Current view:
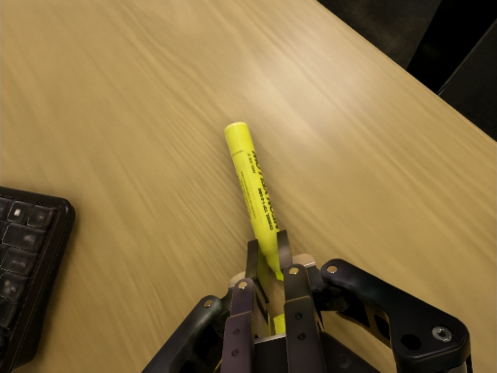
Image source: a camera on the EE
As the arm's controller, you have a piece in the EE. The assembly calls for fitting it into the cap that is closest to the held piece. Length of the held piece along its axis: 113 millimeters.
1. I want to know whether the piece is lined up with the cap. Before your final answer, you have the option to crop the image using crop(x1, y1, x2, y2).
crop(230, 230, 340, 340)
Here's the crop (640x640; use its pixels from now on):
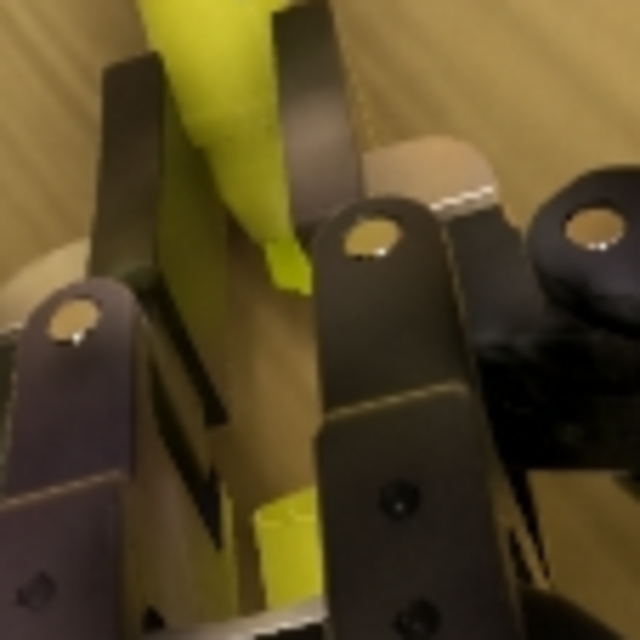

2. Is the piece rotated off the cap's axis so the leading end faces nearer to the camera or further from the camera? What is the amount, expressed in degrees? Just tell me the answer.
Further, 4 degrees

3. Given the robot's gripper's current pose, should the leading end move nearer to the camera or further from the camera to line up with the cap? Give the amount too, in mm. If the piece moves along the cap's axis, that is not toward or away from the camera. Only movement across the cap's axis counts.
Hard to tell from this view: probably between 7.0 mm nearer and 6.0 mm further. I'd look again from closer, or from another side.

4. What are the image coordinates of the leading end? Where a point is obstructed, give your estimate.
(311, 298)

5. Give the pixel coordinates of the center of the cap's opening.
(316, 501)

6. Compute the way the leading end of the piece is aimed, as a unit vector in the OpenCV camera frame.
[0.28, 0.94, -0.20]

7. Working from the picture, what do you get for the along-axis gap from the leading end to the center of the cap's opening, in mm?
20.5 mm

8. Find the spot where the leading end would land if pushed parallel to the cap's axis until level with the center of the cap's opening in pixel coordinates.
(366, 491)

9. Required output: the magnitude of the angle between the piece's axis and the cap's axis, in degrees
4 degrees
